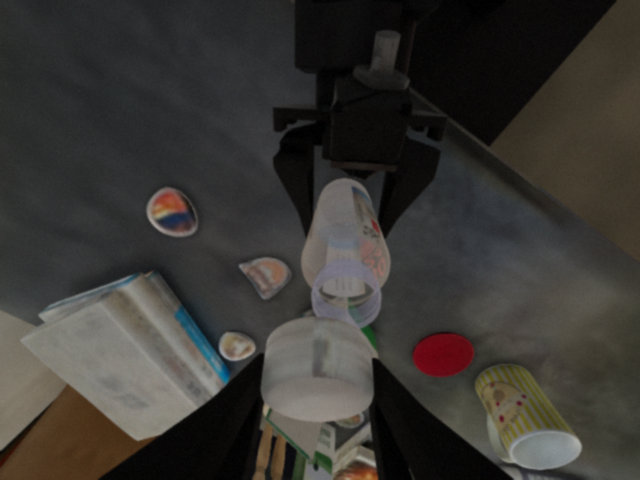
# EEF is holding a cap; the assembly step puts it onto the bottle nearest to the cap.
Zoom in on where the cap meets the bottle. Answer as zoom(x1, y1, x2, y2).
zoom(220, 200, 440, 420)
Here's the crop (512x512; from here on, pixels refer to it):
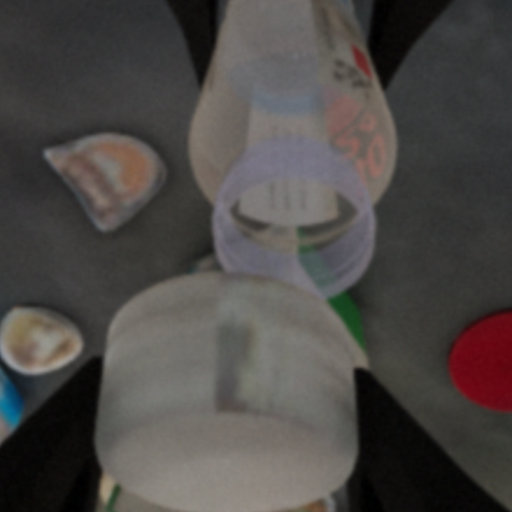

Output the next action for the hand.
Swing the cap's tail end 3° left and 12° closer to the camera, pivoting on its leading end. Shift the cap 11.5 mm right. Then slide it straight on.

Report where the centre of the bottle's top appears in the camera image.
(293, 243)

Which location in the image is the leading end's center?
(229, 342)

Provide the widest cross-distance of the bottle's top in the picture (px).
161

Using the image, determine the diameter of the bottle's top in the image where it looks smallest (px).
130

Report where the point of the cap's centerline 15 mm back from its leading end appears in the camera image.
(226, 431)

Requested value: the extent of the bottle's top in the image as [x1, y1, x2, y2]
[214, 175, 374, 305]

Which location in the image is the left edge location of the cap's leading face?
(110, 340)

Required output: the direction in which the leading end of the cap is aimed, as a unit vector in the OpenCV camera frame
[0.02, -0.59, 0.81]

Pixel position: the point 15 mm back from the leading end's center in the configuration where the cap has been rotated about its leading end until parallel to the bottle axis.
(220, 418)

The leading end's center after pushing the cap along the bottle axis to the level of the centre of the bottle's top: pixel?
(240, 240)

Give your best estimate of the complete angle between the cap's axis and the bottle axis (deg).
13
